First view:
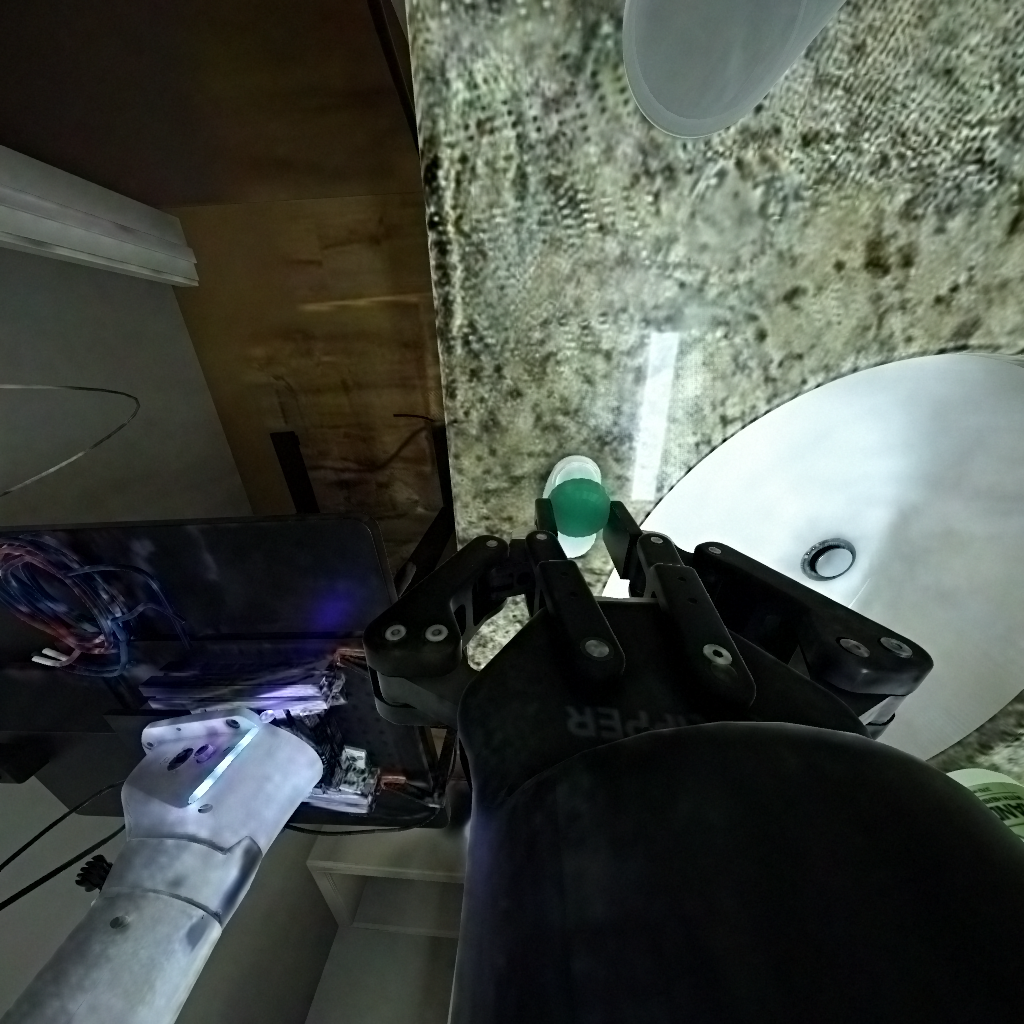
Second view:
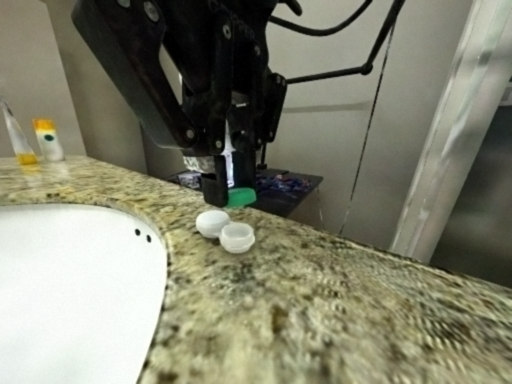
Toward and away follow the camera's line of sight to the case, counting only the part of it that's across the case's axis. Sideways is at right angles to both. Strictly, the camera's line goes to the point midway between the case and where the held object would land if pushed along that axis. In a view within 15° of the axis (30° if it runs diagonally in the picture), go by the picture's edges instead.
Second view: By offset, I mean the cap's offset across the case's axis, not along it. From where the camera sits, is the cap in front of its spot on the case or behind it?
behind
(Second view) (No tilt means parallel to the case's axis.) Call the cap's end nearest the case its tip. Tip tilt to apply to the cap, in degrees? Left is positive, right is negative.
+10°
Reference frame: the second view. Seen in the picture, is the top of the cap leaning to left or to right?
left
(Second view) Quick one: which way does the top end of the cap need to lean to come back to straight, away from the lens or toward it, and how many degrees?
Toward the lens, 10°
